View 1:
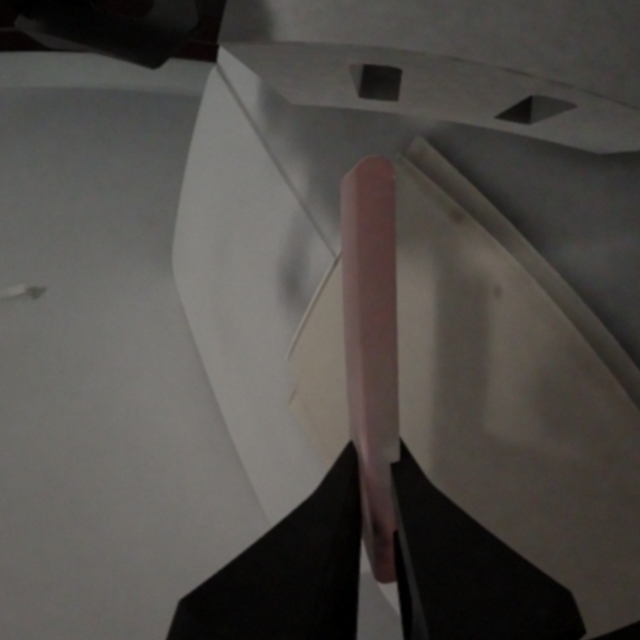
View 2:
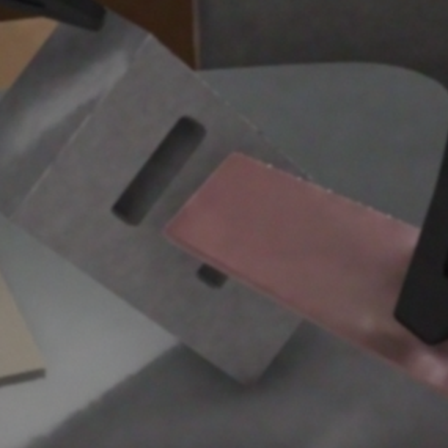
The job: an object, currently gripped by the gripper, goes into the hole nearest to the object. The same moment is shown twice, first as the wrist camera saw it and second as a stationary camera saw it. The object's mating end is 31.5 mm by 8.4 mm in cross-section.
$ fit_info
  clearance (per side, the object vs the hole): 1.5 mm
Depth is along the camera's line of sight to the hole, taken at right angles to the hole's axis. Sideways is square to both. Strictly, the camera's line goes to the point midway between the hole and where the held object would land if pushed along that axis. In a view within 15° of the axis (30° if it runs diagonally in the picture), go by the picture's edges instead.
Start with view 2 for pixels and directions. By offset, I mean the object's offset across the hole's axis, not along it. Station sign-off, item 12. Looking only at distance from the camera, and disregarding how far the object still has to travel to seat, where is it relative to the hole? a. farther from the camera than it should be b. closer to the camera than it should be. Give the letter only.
b

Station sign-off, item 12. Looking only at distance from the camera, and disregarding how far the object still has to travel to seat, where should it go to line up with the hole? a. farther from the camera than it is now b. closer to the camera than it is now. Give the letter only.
a

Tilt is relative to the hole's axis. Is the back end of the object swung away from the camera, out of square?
Yes

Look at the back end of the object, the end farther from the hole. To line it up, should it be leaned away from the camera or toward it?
Toward it

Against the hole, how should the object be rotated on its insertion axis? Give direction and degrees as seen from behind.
Anticlockwise 13°

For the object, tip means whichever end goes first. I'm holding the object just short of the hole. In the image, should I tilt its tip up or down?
Up

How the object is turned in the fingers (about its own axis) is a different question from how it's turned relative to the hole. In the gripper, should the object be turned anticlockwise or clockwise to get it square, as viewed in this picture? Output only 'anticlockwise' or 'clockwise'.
anticlockwise

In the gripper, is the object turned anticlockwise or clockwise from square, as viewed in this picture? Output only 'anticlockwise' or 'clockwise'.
clockwise
